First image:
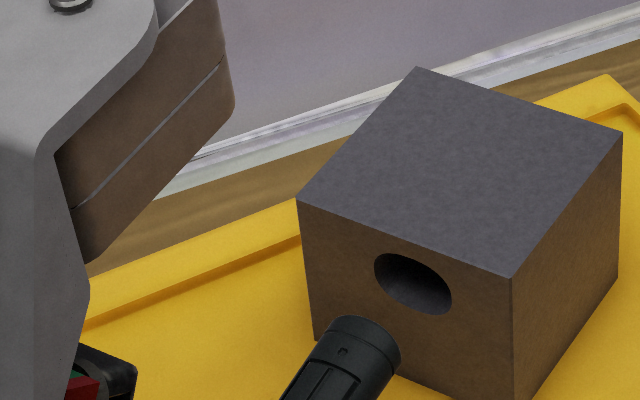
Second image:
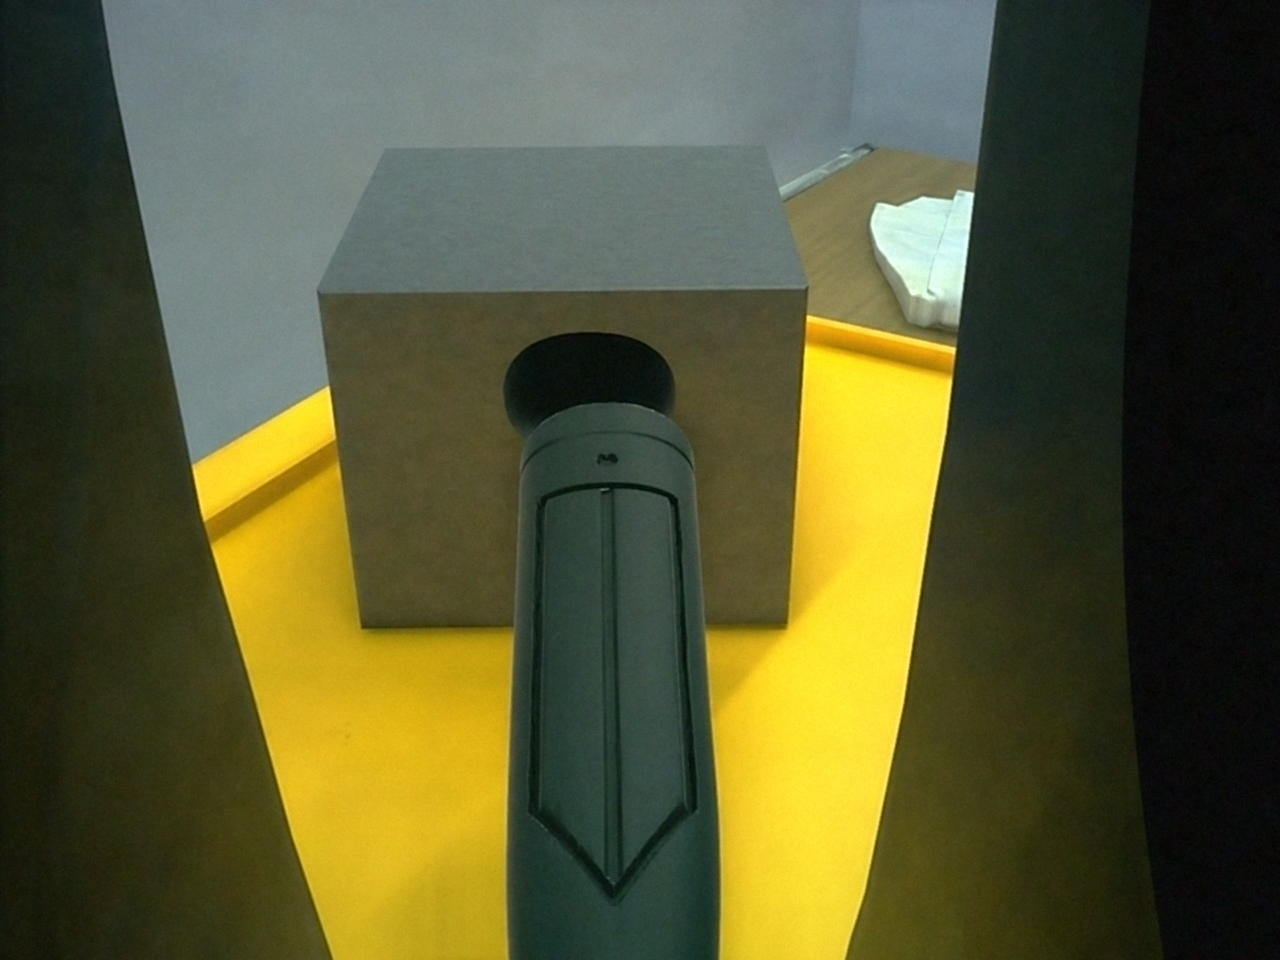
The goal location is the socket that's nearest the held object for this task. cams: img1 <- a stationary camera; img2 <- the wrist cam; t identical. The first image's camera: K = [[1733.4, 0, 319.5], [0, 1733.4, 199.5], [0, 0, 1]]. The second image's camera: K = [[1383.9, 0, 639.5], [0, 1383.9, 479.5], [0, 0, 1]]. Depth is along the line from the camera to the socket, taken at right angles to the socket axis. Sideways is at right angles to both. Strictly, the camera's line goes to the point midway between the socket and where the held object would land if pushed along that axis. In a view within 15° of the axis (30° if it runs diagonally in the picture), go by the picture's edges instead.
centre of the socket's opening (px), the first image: (412, 284)
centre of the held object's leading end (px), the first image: (372, 335)
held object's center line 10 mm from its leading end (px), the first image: (349, 367)
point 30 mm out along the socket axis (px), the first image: (344, 367)
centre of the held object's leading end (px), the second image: (607, 451)
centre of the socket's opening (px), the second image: (589, 395)
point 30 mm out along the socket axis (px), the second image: (584, 524)
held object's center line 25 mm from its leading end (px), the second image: (608, 608)
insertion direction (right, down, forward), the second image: [-0.01, -0.50, 0.86]
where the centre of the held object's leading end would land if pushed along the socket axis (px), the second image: (608, 366)
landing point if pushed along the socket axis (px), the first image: (420, 275)
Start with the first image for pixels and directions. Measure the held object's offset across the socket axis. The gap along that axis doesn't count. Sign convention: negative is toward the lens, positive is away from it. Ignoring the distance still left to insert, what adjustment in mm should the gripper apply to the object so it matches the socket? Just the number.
4.6
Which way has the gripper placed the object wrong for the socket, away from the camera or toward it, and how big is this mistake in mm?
Toward the camera, 4.6 mm.
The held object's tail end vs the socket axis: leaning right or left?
right
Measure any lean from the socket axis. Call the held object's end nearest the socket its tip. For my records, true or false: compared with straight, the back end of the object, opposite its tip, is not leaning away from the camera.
False
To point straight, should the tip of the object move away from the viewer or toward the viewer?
away
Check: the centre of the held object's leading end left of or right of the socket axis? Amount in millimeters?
0.2 mm right
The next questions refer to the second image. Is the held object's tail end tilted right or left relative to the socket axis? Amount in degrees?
1 degree right
